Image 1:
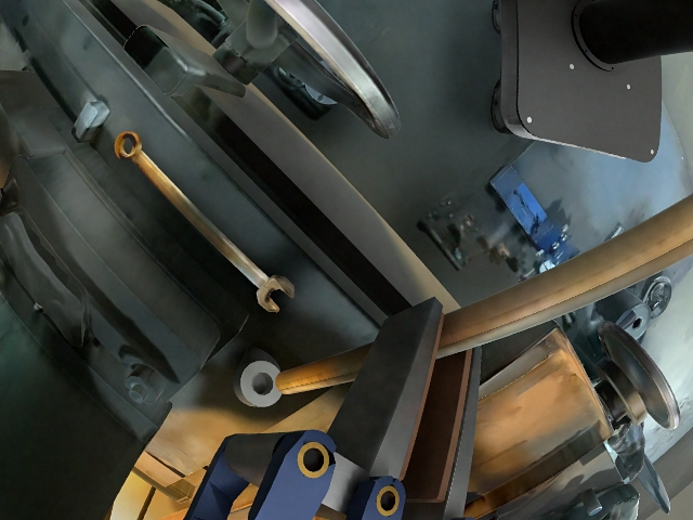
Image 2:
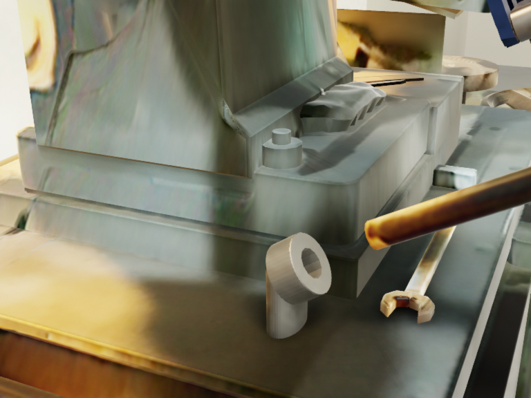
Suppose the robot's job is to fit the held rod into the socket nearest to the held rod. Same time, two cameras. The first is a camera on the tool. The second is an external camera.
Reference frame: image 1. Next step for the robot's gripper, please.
Swing the held rod's back end 4 degrees down in the image and 4 degrees closer to the camera, pivoting on its leading end. Then slide it straight in.
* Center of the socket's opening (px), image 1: (262, 383)
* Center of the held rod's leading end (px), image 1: (285, 382)
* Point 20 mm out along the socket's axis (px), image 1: (275, 382)
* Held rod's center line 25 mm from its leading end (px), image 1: (310, 376)
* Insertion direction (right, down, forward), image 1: [-0.59, 0.34, 0.74]
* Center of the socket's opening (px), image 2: (311, 263)
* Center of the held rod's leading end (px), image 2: (372, 235)
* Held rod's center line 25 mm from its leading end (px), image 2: (426, 218)
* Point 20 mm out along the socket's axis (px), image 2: (347, 247)
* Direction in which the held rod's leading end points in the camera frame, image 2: [-0.80, 0.31, 0.51]
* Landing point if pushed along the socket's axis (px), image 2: (310, 262)
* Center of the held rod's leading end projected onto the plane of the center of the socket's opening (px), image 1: (262, 384)
